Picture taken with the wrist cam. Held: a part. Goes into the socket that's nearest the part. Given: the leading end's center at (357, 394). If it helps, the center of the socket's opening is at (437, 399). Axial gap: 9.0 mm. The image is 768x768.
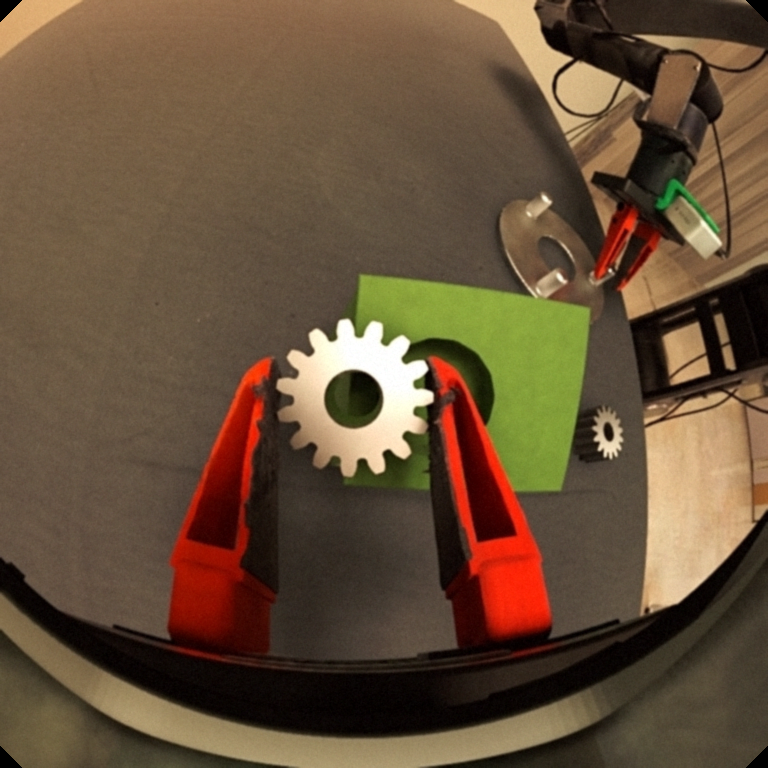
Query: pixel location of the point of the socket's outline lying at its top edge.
(438, 337)
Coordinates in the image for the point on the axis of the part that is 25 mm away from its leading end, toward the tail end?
(353, 398)
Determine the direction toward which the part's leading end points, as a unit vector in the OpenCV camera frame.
[-0.04, -0.02, 1.00]
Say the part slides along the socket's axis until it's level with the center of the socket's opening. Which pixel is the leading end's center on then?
(357, 390)
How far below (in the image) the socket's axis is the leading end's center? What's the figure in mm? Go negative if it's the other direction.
-3.5
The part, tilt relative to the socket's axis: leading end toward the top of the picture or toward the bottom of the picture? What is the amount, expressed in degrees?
down, 7°
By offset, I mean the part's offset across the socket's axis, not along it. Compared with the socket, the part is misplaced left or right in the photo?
Left
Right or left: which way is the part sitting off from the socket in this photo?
left
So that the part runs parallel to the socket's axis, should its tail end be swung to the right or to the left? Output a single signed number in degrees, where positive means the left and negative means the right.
0
